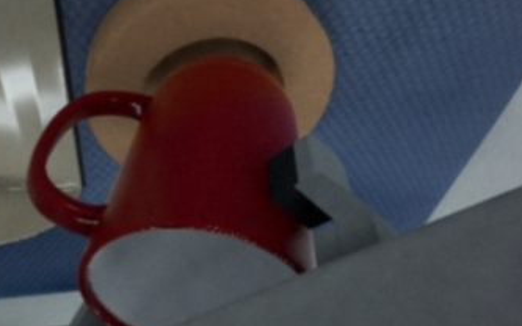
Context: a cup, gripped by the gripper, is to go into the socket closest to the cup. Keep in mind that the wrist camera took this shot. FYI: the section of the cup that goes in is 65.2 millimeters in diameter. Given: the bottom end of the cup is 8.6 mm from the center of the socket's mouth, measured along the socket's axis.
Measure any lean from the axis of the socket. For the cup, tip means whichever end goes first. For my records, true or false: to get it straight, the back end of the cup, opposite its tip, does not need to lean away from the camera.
False

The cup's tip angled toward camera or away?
away

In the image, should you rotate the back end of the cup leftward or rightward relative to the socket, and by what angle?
Rightward, 14°

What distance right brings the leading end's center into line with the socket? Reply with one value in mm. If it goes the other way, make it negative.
-3

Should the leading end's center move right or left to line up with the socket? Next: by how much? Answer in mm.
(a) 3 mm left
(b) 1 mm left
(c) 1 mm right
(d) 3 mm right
a
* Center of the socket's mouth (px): x=211, y=103
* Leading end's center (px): x=221, y=114
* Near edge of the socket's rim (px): x=193, y=42
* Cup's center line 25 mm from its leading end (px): x=216, y=149
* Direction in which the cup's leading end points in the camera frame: [0.15, -0.62, 0.77]
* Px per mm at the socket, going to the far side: 1.6
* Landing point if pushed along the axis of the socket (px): x=217, y=102
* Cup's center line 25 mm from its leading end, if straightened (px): x=232, y=152
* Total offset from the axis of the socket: 3 mm
